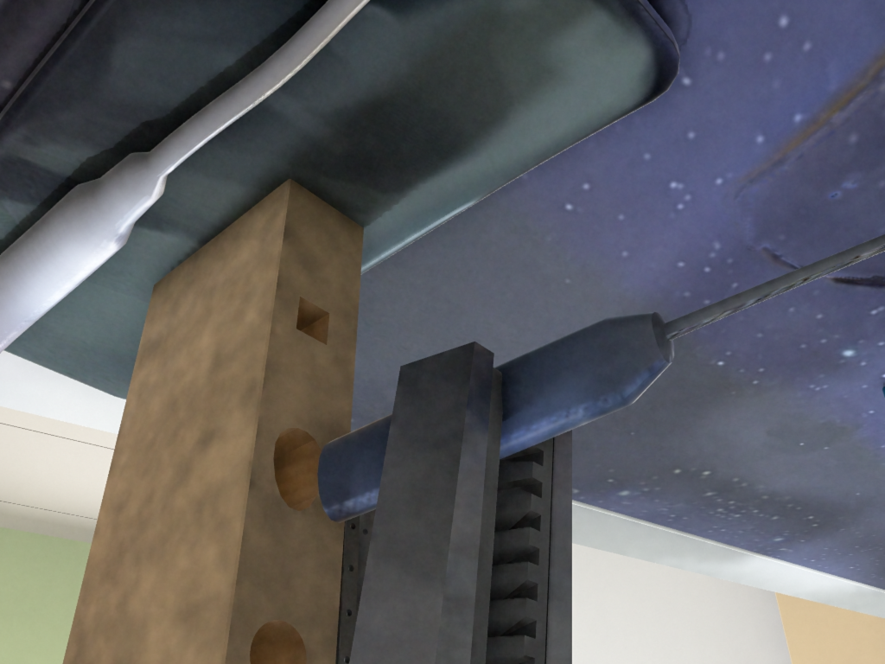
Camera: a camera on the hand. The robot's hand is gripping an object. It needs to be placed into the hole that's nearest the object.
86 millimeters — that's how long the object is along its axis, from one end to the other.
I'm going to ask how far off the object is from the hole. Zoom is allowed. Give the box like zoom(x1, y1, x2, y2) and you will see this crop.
zoom(170, 184, 650, 664)
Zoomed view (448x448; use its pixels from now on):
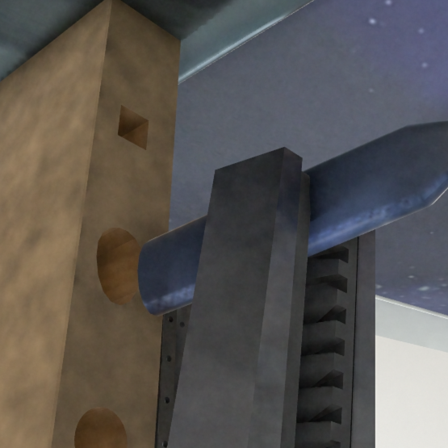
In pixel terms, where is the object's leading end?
(154, 278)
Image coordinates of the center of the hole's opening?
(119, 265)
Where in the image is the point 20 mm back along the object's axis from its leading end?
(248, 239)
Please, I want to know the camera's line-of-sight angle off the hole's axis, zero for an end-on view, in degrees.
44.0
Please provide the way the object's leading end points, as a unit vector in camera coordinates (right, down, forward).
[-0.73, 0.38, 0.56]
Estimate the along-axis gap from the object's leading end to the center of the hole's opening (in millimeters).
11
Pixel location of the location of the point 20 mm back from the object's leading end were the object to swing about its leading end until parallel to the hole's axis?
(248, 237)
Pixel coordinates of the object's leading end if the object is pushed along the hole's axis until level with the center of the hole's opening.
(109, 297)
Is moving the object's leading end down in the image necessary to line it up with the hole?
No
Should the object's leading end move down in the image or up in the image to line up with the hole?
Up
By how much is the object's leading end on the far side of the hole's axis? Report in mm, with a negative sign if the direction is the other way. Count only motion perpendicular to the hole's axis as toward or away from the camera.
-5
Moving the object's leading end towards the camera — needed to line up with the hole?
No
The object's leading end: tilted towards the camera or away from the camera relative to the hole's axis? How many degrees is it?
0.9 degrees away
